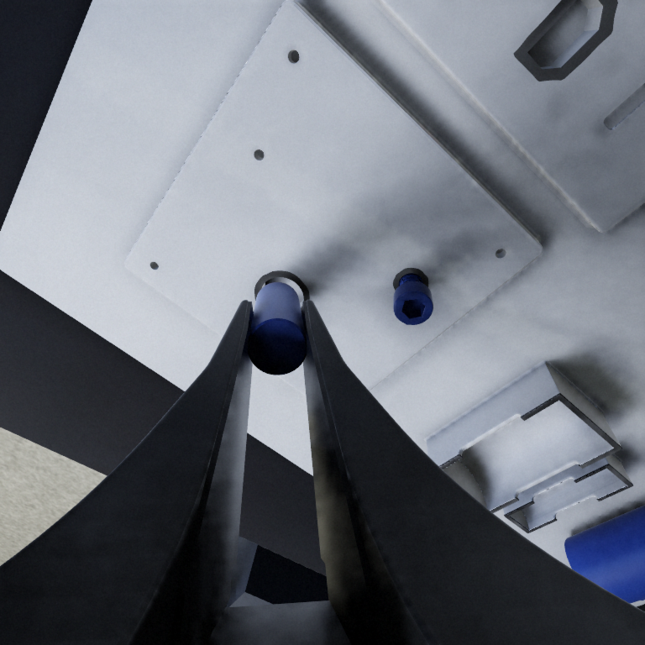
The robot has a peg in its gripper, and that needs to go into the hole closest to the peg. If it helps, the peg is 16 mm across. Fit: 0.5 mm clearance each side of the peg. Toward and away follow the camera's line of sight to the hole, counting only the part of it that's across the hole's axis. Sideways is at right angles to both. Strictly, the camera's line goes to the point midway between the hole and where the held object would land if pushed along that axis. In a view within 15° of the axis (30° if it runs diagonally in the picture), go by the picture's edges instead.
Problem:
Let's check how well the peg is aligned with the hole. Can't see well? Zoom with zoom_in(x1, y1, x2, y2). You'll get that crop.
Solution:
zoom_in(150, 230, 360, 440)
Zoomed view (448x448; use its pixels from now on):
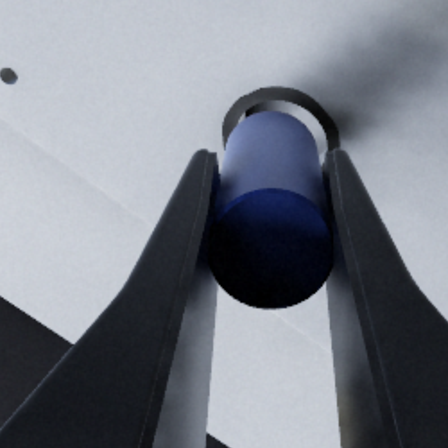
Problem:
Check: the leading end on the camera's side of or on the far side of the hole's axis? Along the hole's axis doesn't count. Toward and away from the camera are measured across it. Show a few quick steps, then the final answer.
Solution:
Leading end at (271, 155), hole at (280, 143)
Gap along the axis ≈ 7.6 mm
Pushed straight in, it lands at (280, 135)
Its miss has a component of 7.1 px towards the camera
Scale that way ≈ 4.74 px/mm
Offset = 7.1 / 4.74 = 1.5 mm
So: Camera's side
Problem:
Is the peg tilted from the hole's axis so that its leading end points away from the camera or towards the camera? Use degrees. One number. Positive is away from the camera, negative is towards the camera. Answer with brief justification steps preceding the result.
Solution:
Leading end at (271, 155)
30 mm back along its center line: (271, 206)
If it were straight, that would be at (227, 254)
The difference has a component of 54.5 px towards the camera
At about 5.54 px/mm, that's 54.5 / 5.54 = 9.8 mm
Its back end leans asin(9.8 / 30) = 19° that way, so its leading end points away from the camera
So: 19
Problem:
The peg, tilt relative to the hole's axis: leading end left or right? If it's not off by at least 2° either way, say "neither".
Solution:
Left
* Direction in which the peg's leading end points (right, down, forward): [-0.10, -0.28, 0.95]
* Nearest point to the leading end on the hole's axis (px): (271, 163)
